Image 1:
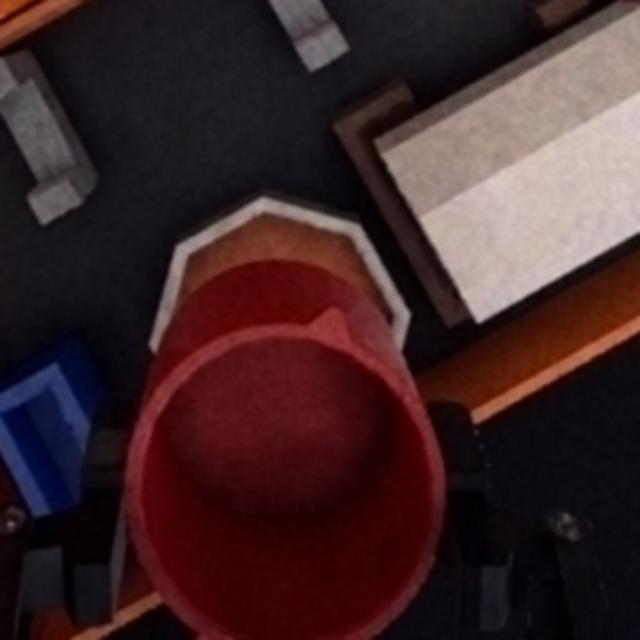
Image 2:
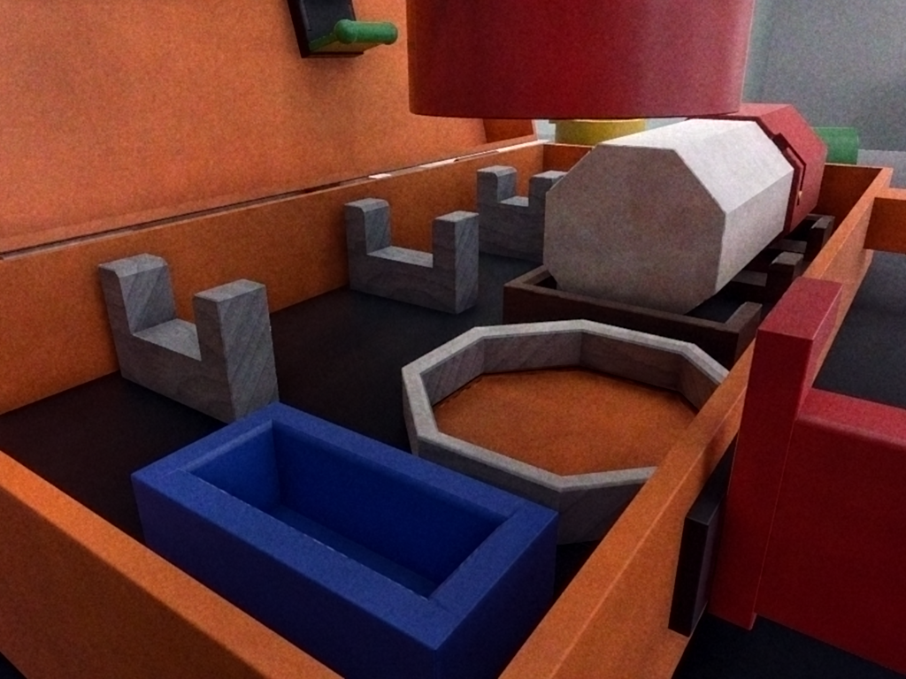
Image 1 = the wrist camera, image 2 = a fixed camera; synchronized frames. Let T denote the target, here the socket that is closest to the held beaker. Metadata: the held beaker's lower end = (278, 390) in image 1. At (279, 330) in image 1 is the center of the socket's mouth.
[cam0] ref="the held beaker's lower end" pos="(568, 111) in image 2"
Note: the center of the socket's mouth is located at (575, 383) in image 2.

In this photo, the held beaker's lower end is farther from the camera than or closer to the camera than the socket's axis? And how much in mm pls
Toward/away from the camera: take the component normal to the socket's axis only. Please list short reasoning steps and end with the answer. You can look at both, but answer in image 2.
Image 2: leading end at (568, 111), socket at (575, 383)
Image 1: leading end at (278, 390), socket at (279, 330)
Let g be the gap along the axis, d the offset away from image 2's camera, and s the offset to the right in image 2
s ≈ -4.4 mm
In image 2 it looks 47.5 mm out along the axis: 0.9 g + 0.44 d + 0.01 s = 47.5
In image 1 it looks 11.9 mm out along the axis: 0.35 g - 0.74 d + 0.57 s = 11.9
Solving: g = 50.6 mm, d = 4.5 mm
Answer: 4.5 mm farther
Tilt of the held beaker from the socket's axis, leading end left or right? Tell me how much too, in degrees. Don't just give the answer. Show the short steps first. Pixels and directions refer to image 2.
Leading end at (568, 111)
10 mm back along its center line: (571, 50)
If it were straight, that would be at (571, 50)
The difference has a component of 0.5 px left
At about 5.94 px/mm, that's 0.5 / 5.94 = 0.1 mm
Its rear end leans asin(0.1 / 10) = 1° that way, so its leading end points right
Answer: 1° right
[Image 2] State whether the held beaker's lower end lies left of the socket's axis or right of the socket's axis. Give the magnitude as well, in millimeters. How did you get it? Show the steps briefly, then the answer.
Leading end at (568, 111), socket at (575, 383)
Gap along the axis ≈ 50.8 mm
Pushed straight in, it lands at (553, 372)
Its miss has a component of 21.9 px left
Scale that way ≈ 5.03 px/mm
Offset = 21.9 / 5.03 = 4.4 mm
Answer: 4.4 mm left
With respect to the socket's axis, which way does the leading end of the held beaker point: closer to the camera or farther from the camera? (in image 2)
closer
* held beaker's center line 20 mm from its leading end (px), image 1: (280, 432)
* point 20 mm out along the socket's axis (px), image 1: (280, 361)
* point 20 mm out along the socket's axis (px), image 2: (581, 287)
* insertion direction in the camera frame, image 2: [0.01, 0.92, 0.39]
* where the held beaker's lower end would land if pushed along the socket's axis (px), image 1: (275, 307)
